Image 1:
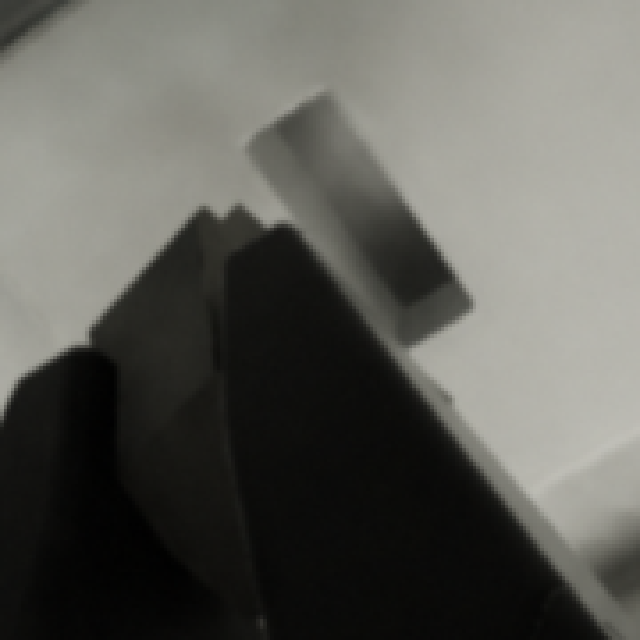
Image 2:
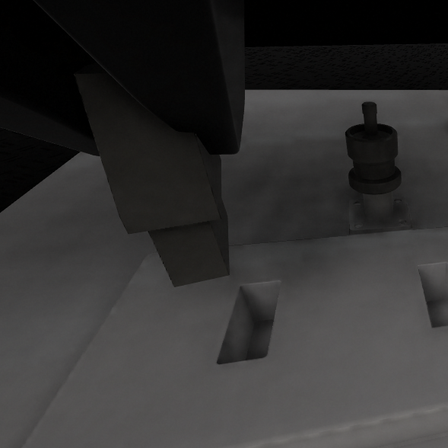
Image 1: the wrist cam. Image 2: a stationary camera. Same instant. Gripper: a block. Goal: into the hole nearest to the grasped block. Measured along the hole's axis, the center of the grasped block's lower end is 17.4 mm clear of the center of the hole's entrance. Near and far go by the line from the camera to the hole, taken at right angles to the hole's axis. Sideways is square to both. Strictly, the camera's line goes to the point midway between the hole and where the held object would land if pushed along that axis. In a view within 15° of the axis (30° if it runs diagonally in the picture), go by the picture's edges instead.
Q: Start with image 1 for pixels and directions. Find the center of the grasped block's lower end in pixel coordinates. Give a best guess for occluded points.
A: (313, 337)
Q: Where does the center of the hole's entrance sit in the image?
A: (360, 226)
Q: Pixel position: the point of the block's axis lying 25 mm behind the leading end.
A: (235, 491)
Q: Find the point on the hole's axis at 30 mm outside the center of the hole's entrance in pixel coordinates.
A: (307, 376)
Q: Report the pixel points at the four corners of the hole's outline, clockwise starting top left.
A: (239, 143), (325, 86), (477, 307), (392, 358)
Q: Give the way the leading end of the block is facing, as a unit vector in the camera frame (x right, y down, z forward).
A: [0.09, -0.33, 0.94]
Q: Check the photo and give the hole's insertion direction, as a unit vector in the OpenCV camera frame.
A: [0.06, -0.37, 0.93]
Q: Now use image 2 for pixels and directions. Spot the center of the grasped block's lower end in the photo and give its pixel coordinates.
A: (204, 246)
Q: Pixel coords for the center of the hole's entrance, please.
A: (252, 317)
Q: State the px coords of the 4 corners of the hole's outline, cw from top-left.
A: (240, 284), (281, 279), (266, 356), (215, 364)
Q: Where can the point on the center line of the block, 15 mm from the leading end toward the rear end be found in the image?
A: (168, 153)
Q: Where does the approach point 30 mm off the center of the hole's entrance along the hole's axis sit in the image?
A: (195, 167)
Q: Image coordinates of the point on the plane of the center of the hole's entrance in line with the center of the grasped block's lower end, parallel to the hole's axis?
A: (236, 323)
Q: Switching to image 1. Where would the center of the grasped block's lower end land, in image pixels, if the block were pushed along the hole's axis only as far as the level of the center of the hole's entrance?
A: (343, 256)
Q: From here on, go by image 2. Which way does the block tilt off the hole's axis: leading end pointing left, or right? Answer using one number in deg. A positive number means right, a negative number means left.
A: -1
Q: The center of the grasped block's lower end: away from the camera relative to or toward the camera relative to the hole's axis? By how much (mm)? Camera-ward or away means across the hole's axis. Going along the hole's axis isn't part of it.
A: Toward, 0.2 mm
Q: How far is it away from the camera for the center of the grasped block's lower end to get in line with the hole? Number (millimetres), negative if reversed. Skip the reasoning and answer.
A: +0.2
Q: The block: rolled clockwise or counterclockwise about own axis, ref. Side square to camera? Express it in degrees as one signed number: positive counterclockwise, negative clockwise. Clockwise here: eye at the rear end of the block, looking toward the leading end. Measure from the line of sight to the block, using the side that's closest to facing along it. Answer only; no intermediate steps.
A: -10
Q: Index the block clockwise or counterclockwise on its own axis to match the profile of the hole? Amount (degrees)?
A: Clockwise, 13 deg
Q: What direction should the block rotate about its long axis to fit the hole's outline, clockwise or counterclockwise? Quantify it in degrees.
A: Clockwise, 13 deg
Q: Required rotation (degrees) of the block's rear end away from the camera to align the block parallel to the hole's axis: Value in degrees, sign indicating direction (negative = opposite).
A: -3
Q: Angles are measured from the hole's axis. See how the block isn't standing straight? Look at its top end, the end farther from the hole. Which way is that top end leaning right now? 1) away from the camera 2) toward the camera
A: 1
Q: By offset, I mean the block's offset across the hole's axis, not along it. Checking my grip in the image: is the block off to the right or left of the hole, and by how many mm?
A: Left, 2.6 mm
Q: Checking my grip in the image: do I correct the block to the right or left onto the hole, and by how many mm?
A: Right, 2.6 mm
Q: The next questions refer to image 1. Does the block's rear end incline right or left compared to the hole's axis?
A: Left
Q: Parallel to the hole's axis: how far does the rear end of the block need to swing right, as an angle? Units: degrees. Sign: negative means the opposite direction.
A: +2
